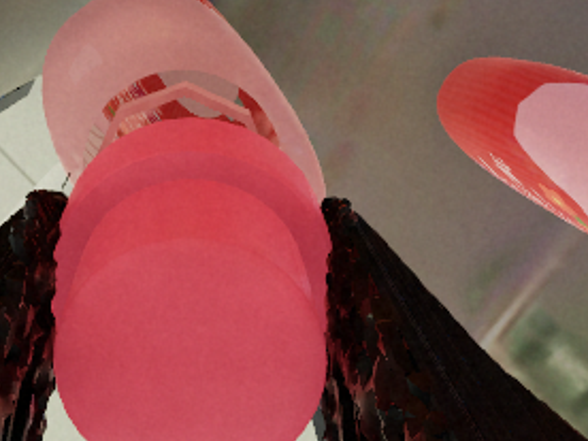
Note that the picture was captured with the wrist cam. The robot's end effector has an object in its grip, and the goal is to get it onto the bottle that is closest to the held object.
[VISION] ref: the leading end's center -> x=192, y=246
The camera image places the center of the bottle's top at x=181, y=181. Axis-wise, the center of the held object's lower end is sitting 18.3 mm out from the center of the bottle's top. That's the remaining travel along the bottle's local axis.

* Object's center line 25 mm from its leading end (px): x=189, y=357
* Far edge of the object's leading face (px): x=189, y=369
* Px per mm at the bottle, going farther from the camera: 6.2
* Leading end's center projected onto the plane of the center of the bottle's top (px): x=192, y=207
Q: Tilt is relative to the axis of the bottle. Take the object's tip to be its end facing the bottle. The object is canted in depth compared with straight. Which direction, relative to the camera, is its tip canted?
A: Toward the camera
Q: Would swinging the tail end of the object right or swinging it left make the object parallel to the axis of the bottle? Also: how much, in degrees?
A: 0 deg
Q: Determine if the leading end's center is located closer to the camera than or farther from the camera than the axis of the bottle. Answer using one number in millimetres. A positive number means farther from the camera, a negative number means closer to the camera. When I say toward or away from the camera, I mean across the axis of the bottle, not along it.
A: 4.2
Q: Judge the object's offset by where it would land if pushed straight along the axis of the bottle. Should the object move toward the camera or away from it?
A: toward
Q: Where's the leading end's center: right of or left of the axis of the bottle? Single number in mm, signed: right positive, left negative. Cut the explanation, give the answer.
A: 1.8
